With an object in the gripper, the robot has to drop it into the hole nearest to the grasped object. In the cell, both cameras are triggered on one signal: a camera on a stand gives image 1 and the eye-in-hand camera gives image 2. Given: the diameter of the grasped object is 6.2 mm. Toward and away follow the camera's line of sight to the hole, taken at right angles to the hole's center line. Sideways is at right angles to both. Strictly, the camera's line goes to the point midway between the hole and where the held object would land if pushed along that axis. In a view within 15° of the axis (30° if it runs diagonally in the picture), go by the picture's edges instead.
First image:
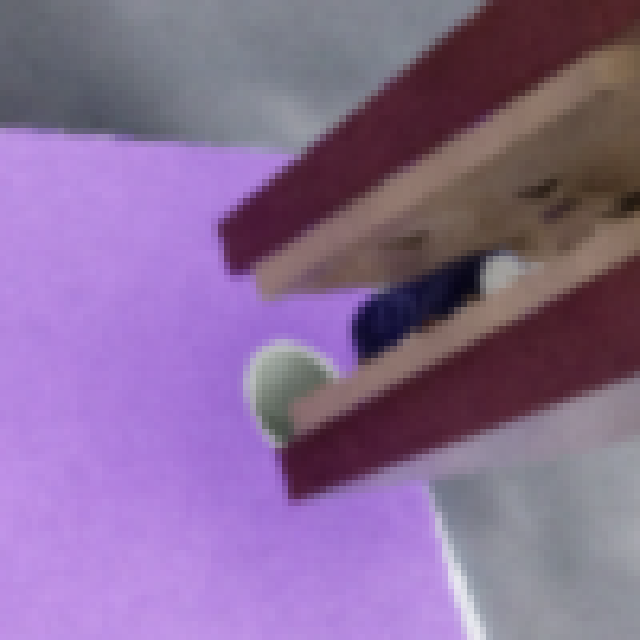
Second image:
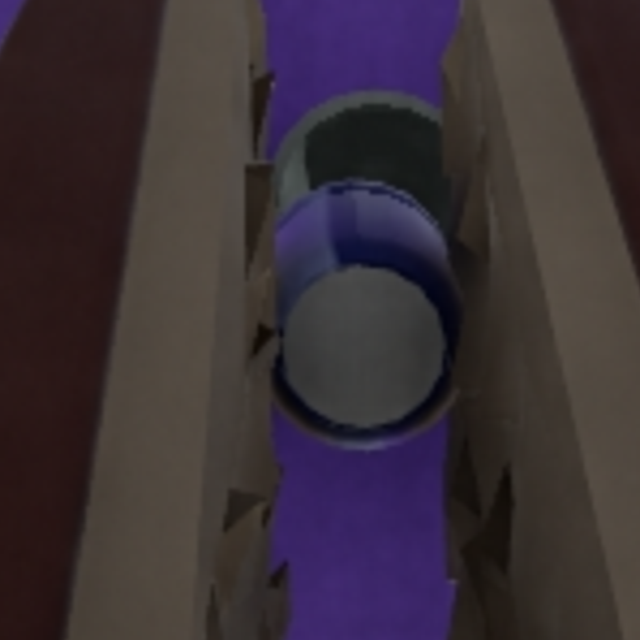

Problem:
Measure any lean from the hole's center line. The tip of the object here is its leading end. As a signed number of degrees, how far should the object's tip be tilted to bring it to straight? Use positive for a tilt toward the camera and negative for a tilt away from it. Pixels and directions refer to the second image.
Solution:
+8°
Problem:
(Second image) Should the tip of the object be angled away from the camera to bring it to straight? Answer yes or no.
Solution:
no
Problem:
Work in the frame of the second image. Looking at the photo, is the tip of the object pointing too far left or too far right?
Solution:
It's pointing too far left.
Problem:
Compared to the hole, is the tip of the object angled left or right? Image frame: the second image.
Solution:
Left.
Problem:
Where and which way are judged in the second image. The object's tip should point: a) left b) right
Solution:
b
